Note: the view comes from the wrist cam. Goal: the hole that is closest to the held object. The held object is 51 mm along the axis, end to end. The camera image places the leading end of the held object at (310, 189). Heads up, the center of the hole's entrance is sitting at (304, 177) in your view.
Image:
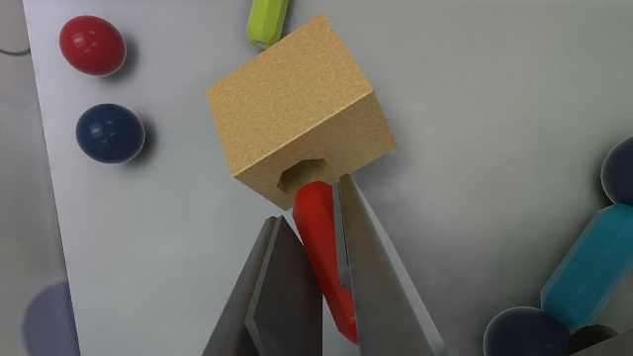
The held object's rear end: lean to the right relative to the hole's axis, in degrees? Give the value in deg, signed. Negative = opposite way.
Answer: 0

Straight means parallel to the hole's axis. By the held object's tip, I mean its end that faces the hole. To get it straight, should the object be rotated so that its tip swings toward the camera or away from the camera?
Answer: Away from the camera

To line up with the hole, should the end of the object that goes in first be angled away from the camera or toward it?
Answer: away

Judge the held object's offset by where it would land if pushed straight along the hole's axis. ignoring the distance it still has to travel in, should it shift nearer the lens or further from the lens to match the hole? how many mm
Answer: nearer the lens, 4 mm
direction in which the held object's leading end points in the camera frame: [-0.37, -0.80, 0.46]
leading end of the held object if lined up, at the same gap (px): (308, 184)
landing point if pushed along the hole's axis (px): (307, 182)
